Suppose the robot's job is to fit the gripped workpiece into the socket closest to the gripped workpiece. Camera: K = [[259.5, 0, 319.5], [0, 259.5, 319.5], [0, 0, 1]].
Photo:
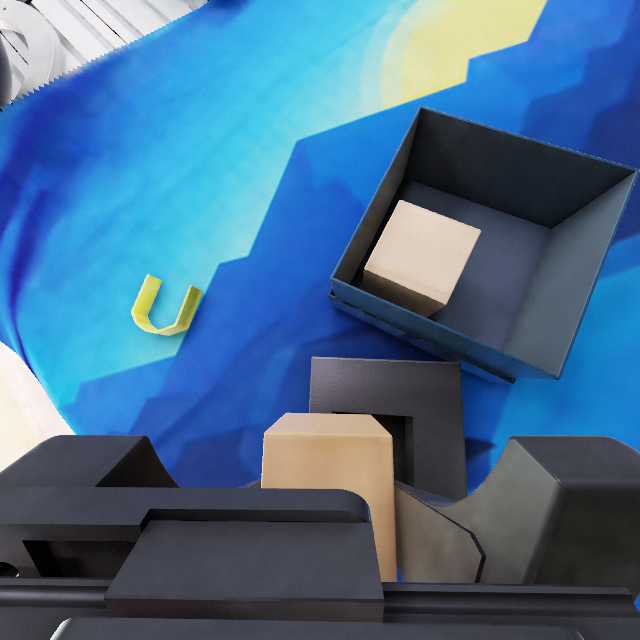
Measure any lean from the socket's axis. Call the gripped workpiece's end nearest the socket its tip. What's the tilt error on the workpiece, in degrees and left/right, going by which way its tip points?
4.8° left
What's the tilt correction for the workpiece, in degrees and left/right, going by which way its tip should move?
4.8° right
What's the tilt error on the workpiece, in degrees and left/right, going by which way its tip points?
4.8° left
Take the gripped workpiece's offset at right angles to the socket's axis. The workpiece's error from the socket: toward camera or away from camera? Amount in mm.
Toward camera, 4 mm.
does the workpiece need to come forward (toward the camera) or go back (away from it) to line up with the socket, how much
back, 4 mm
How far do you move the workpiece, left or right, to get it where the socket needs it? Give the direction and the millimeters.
30 mm right
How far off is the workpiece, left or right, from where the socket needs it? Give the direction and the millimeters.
30 mm left
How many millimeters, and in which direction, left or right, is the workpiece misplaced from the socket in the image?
30 mm, left
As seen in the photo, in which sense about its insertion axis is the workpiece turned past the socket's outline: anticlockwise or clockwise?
anticlockwise
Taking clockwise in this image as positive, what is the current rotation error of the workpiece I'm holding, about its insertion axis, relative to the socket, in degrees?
-1.6°
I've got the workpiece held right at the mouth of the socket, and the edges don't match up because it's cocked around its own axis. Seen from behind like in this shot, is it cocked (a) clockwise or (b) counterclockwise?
b
